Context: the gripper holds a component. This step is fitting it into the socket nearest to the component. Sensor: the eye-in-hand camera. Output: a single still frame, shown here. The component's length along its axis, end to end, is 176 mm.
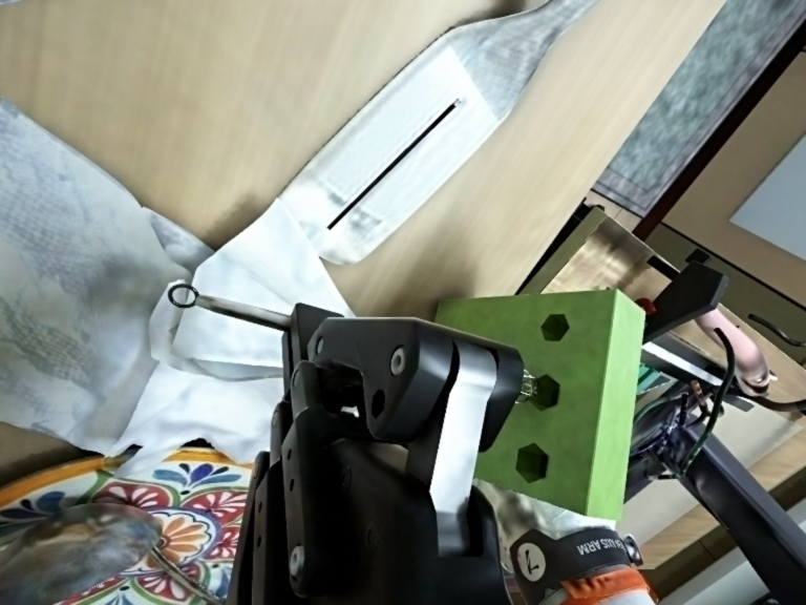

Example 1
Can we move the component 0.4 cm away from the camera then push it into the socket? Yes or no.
No. That move goes the wrong way. Swing the component's tail end 6.1 degrees up in the image and 10.2 degrees toward the camera, pivoting on its leading end. Move the component 0.4 cm toward the camera. Then push it straight in.
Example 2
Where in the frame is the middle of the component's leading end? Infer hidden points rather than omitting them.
[535, 389]
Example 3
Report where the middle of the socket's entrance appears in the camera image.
[543, 392]
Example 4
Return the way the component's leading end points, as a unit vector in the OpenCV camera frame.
[0.86, 0.28, 0.43]
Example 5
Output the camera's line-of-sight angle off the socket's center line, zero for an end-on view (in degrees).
34.0
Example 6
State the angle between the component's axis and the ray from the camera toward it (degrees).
45.5
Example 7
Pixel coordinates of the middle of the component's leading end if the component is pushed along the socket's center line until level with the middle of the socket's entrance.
[537, 390]
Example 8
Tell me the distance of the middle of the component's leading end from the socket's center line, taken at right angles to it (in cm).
0.4
